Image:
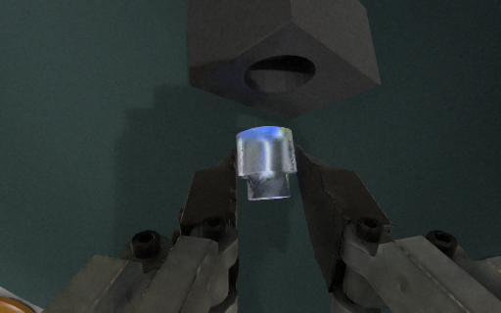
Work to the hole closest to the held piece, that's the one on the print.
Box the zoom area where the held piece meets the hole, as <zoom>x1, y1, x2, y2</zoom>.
<zoom>160, 40, 370, 250</zoom>
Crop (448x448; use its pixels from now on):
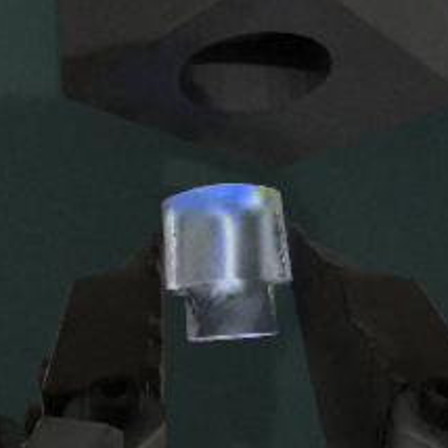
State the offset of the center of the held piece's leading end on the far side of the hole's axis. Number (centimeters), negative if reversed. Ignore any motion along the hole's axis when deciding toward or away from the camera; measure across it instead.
0.79
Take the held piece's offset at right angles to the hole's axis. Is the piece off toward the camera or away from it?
away
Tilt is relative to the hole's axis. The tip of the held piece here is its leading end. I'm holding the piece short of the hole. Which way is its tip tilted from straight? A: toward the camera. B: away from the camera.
A
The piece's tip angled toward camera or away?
toward
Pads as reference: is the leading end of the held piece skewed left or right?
Left
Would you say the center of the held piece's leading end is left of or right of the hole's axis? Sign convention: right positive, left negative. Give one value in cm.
-0.82
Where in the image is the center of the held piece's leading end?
[220, 196]
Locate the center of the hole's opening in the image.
[254, 75]
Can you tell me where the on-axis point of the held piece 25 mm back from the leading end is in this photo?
[232, 330]
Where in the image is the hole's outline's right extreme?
[332, 66]
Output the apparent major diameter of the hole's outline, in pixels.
155 px
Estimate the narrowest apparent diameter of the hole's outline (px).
77 px
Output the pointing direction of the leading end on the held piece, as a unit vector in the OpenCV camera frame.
[-0.08, -0.98, 0.18]
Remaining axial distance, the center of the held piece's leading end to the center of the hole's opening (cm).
1.94 cm
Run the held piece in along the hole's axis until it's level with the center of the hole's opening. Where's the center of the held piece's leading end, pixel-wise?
[212, 101]
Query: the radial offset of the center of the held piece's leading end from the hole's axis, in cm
1.14 cm
